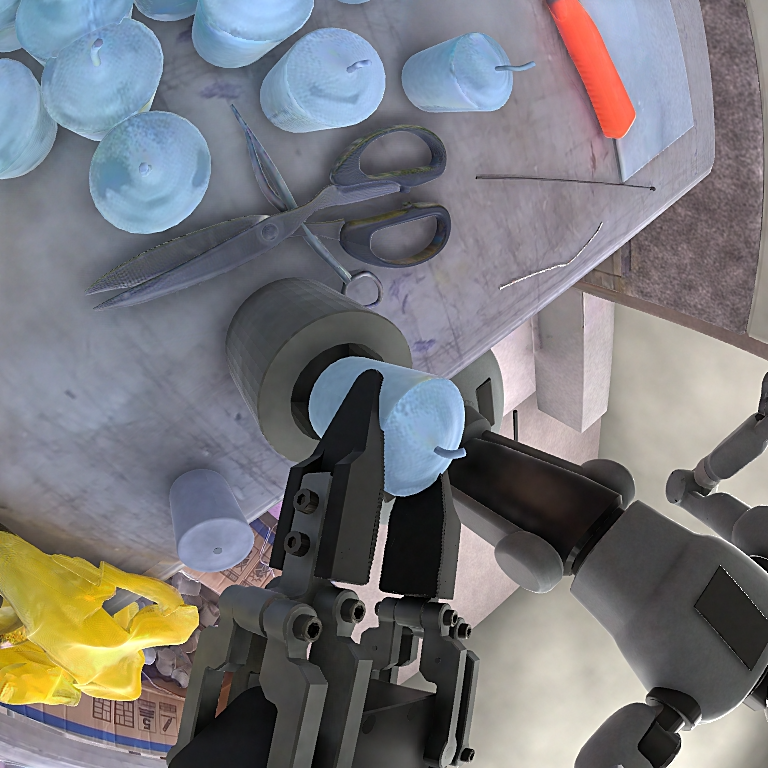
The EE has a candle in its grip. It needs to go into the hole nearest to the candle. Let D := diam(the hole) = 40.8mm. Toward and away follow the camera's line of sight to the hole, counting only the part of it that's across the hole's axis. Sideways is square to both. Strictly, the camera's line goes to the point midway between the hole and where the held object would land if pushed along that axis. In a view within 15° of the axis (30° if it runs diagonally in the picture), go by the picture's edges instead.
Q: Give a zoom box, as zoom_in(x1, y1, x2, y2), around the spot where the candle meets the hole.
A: zoom_in(210, 320, 480, 590)
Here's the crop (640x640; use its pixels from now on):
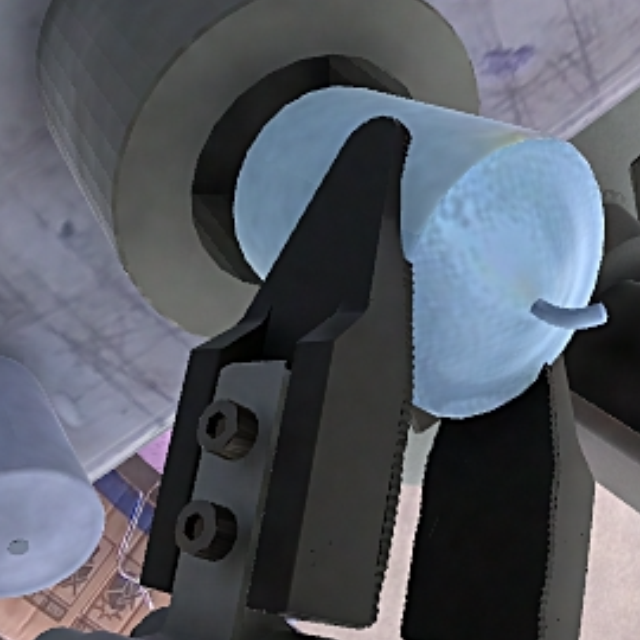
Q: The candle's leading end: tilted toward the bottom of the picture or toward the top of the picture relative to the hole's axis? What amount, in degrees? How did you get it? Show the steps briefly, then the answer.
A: Leading end at (322, 189)
50 mm back along its center line: (566, 310)
If it were straight, that would be at (520, 382)
The difference has a component of 83.4 px toward the top of the picture
At about 8.48 px/mm, that's 83.4 / 8.48 = 9.8 mm
Its rear end leans asin(9.8 / 50) = 11° that way, so its leading end points toward the bottom of the picture
So: down, 11°
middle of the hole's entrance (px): (313, 177)
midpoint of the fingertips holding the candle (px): (457, 189)
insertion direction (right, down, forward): [-0.53, -0.43, 0.73]
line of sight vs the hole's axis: 40°
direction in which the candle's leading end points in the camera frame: [-0.64, -0.26, 0.72]
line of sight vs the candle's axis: 40°
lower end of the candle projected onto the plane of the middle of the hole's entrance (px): (312, 179)
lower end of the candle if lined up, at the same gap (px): (323, 187)
